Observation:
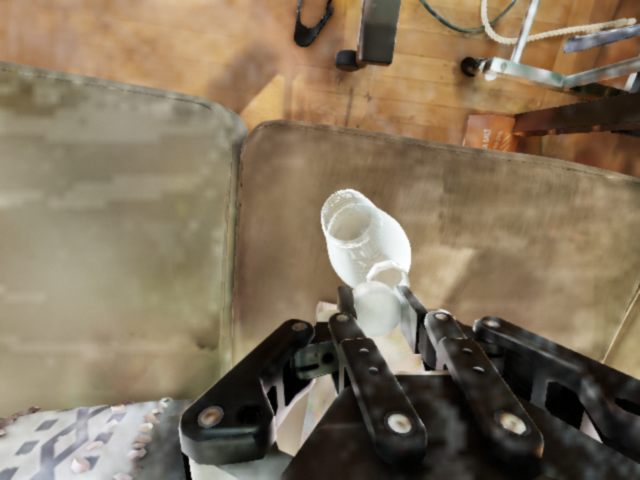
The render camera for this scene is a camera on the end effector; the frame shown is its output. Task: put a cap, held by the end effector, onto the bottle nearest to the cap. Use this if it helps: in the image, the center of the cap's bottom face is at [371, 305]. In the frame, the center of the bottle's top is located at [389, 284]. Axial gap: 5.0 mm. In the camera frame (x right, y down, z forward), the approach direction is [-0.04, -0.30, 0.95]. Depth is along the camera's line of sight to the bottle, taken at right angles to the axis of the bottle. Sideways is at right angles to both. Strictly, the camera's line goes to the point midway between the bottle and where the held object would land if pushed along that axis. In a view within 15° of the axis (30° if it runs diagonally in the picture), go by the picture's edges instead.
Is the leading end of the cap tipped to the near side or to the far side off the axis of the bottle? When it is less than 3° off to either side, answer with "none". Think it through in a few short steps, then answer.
If it were straight, the cap would be seen about 33° from end-on
It's seen about 24° from end-on
Its back end leans 33 - 24 = 9° to the near side, so its leading end points to the far side
=> Far side

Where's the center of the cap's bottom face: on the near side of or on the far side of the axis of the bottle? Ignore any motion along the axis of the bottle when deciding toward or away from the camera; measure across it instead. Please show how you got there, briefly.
Leading end at [371, 305], bottle at [389, 284]
Gap along the axis ≈ 5.0 mm
Pushed straight on, it lands at [369, 300]
Its miss has a component of 6.4 px to the far side
Scale that way ≈ 1.48 px/mm
Offset = 6.4 / 1.48 = 4.3 mm
=> Far side

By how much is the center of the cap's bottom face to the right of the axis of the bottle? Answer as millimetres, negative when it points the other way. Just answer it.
-15.0

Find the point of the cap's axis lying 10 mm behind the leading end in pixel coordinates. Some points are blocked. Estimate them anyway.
[375, 312]

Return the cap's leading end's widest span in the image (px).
51

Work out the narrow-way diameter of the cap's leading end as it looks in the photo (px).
48

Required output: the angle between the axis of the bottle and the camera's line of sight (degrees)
31

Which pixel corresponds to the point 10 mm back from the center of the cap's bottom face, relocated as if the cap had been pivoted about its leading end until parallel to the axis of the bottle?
[375, 314]

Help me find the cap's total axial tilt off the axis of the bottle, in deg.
9
